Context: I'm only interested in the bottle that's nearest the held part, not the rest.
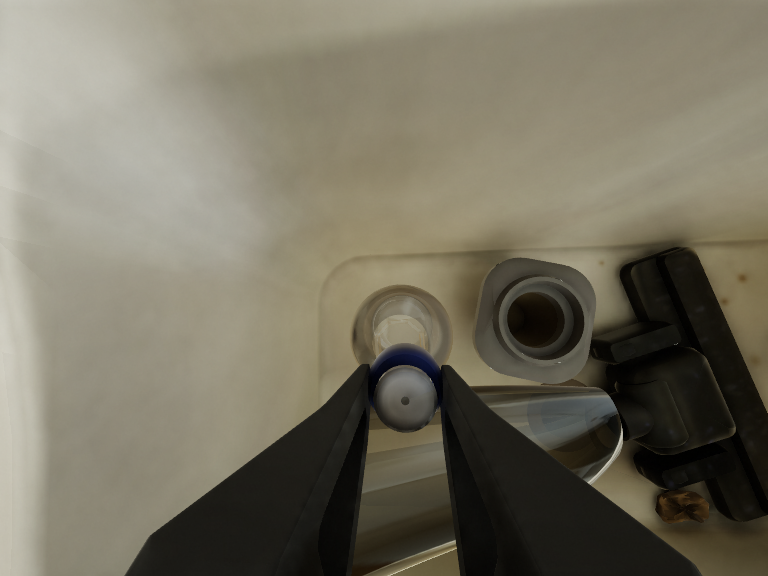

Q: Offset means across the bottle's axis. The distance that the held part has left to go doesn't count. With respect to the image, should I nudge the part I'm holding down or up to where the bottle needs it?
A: up
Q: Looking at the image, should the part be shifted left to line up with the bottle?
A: Yes
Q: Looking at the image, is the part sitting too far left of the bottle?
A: No
